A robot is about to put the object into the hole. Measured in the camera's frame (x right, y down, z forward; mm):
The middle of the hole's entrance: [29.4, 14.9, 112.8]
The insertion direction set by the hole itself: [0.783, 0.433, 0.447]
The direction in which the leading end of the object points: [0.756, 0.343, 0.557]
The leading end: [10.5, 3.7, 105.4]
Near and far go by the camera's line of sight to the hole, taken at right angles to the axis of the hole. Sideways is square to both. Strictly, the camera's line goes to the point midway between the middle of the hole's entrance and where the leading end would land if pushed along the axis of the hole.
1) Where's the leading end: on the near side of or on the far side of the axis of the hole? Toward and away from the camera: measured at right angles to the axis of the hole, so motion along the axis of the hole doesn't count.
far side

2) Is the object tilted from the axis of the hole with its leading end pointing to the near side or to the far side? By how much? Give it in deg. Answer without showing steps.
7.5° to the far side

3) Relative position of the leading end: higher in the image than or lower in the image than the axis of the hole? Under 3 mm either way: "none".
none

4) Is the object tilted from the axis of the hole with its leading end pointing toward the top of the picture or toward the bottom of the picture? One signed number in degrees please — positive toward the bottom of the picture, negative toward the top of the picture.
-3.6
